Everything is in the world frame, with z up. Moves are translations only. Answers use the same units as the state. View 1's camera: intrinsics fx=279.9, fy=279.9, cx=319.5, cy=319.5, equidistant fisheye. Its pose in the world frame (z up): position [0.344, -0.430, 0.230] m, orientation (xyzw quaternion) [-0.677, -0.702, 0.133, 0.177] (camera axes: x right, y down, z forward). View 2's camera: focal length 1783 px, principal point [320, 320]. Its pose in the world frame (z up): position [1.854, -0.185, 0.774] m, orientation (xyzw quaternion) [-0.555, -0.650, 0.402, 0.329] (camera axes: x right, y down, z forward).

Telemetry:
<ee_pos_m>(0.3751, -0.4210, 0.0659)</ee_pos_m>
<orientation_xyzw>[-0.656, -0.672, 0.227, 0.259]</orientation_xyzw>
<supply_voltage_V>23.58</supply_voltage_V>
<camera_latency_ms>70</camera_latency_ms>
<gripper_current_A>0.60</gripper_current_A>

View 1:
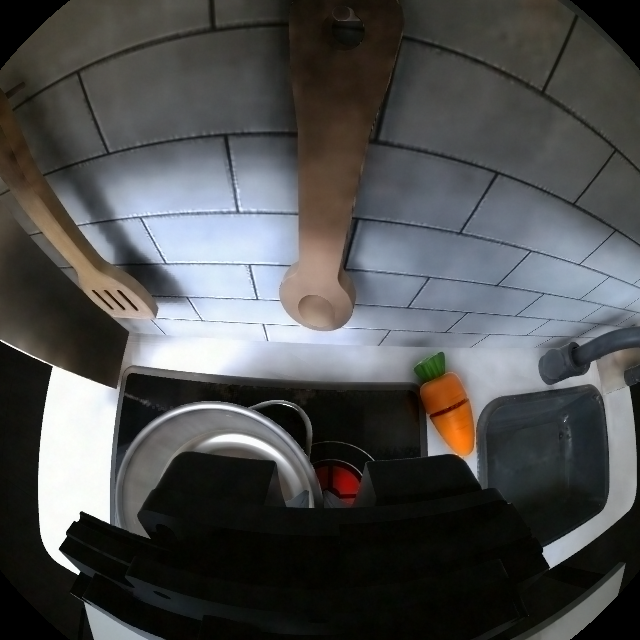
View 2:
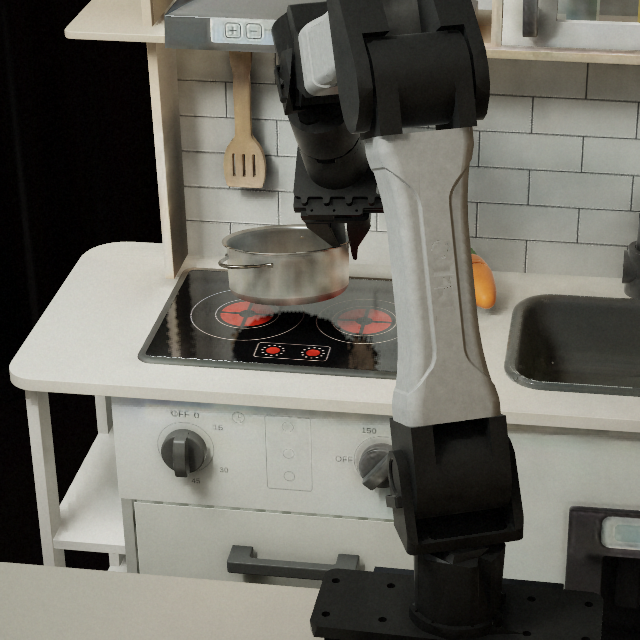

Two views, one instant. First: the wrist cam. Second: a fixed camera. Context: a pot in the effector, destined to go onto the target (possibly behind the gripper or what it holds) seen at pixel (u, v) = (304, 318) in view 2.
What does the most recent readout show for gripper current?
0.60 A

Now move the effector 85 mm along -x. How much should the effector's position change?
(-0.0850, 0.0000, 0.0000)
